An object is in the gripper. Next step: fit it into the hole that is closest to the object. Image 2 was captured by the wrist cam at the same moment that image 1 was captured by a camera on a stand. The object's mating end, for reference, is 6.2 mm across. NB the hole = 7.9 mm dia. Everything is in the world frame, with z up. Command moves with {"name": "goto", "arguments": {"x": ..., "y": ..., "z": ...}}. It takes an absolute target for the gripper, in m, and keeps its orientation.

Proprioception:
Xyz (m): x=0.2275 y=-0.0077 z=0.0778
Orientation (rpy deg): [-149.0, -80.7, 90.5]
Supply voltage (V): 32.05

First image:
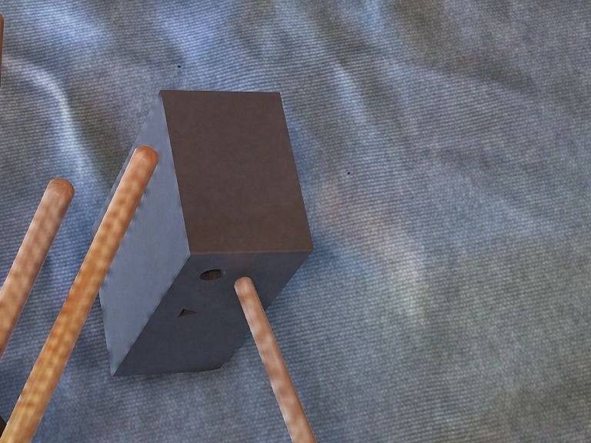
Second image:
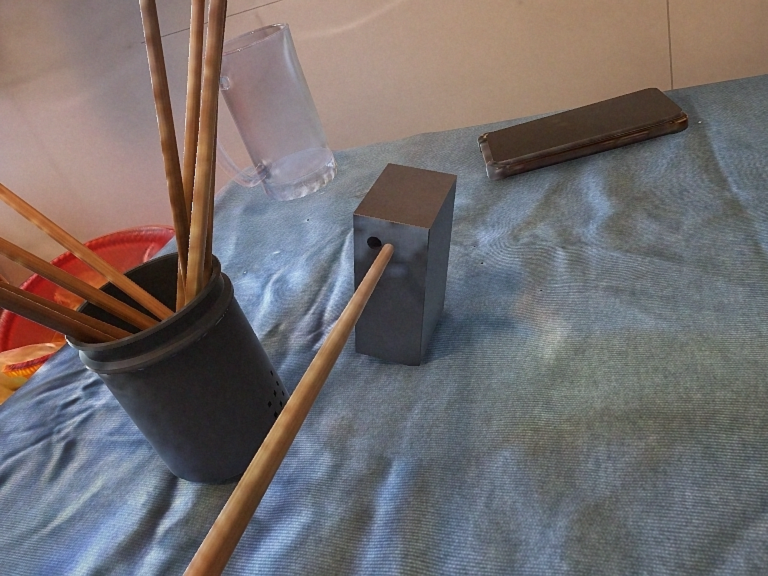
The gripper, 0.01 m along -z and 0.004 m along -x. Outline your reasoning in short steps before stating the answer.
Now at x=0.2275 y=-0.0077 z=0.0778
Move by x=-0.0040 y=0.0000 z=-0.0100
x: 0.2275 - 0.0040 = 0.2235
y: -0.0077 + 0.0000 = -0.0077
z: 0.0778 - 0.0100 = 0.0678
=> {"name": "goto", "arguments": {"x": 0.2235, "y": -0.0077, "z": 0.0678}}
